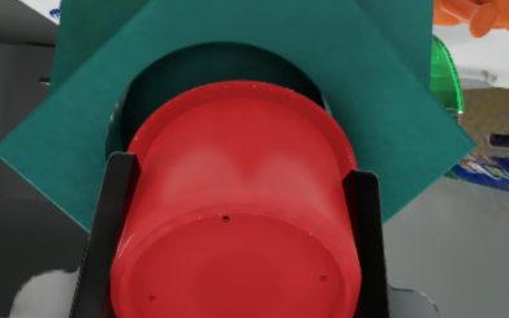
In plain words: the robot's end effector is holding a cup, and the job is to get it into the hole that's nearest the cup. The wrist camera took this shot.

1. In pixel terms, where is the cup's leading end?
(241, 182)
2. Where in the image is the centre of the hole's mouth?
(223, 154)
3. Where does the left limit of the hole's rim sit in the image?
(105, 151)
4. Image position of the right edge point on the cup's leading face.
(354, 186)
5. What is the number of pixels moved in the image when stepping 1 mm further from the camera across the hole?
2.9
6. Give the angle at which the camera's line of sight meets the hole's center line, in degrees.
24
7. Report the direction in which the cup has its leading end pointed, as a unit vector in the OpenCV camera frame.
[-0.05, -0.37, 0.93]
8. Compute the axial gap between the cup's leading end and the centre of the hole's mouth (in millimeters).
9.5
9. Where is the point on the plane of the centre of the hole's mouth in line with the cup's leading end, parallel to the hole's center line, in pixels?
(241, 169)
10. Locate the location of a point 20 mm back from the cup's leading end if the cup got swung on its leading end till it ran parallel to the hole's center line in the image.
(241, 218)
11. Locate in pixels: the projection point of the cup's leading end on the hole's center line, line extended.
(222, 167)
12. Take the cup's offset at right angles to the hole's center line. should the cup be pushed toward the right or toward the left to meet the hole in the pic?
toward the left
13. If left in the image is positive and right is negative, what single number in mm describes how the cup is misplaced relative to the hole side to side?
-6.0 mm
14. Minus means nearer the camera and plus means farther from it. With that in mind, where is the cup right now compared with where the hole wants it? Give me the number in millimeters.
+4.8 mm
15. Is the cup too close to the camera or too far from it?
Too far
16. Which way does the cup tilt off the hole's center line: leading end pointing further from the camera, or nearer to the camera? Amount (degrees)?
9° nearer
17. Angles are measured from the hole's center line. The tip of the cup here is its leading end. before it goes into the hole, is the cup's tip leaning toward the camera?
yes
